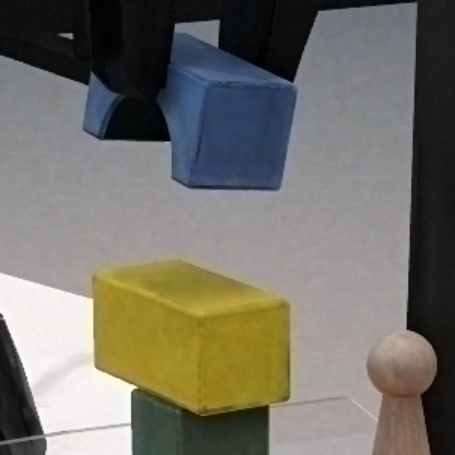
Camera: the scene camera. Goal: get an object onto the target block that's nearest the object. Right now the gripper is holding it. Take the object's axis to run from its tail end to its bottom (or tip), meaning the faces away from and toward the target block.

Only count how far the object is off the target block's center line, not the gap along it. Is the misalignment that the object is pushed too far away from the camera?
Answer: Yes

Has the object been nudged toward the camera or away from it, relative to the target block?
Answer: Away from it

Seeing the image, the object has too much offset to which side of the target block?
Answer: The left

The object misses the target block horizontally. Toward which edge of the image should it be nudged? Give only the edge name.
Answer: right

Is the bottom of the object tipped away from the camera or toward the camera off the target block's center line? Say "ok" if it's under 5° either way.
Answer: ok

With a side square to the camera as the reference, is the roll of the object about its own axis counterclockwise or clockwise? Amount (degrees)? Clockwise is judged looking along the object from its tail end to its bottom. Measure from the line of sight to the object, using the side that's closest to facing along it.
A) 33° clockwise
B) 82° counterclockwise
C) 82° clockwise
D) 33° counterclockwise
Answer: D

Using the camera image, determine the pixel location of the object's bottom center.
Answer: [179, 161]

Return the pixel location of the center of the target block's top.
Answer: [189, 284]

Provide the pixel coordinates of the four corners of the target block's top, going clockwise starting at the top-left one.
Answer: [89, 269], [179, 257], [292, 299], [199, 313]

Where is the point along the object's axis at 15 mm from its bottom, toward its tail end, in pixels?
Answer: [188, 107]

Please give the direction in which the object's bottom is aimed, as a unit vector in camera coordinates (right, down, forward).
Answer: [-0.16, 0.94, 0.30]

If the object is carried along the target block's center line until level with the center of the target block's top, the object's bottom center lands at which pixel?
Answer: [180, 278]

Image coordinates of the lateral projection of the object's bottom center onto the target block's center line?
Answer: [187, 166]

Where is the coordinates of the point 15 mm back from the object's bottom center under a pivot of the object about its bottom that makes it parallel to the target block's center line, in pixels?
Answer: [178, 106]
